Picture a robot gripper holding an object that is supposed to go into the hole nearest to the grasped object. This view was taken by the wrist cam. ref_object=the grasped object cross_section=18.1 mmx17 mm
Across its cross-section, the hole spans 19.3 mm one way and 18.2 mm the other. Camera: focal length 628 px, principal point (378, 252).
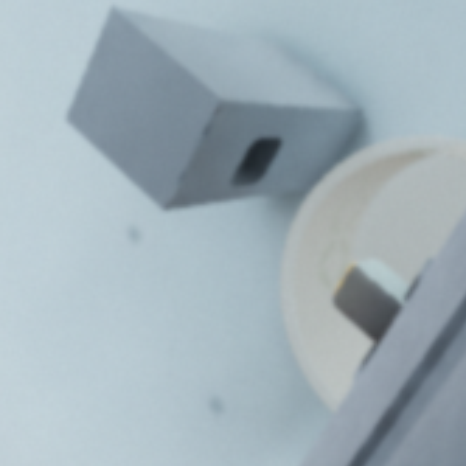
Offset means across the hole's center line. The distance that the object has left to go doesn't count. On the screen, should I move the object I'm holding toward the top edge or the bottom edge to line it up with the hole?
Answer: top
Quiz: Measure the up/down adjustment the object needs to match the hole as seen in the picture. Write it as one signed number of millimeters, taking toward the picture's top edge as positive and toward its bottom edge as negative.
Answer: +8.5 mm
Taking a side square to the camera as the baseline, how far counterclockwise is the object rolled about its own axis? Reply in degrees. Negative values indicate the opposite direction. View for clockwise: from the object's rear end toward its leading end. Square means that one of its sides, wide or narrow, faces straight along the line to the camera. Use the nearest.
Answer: 26
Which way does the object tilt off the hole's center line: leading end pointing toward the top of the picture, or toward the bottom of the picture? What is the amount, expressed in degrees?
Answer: Down, 1°
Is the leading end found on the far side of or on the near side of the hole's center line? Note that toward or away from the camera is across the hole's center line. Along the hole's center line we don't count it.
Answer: Far side
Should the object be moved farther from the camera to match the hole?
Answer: No
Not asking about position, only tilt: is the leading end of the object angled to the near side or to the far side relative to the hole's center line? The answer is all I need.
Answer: Far side
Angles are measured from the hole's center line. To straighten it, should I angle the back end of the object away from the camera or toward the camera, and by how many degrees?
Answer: Away from the camera, 8 degrees
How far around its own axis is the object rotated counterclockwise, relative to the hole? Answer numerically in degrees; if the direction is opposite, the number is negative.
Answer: 0
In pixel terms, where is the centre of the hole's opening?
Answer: (257, 162)
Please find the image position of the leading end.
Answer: (350, 277)
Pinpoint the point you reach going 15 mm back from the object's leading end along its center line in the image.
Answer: (383, 306)
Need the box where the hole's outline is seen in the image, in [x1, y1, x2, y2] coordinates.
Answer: [231, 138, 281, 186]
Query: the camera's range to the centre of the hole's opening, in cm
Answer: 21.3 cm
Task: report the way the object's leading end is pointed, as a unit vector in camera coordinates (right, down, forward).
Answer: [-0.73, -0.60, 0.34]
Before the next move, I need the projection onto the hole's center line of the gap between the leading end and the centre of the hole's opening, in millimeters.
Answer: 47.3 mm
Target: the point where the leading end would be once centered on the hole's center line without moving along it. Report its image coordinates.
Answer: (362, 253)
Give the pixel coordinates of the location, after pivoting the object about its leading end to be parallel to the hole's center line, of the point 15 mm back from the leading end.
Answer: (384, 307)
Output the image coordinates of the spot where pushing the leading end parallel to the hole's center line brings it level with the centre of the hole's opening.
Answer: (250, 189)
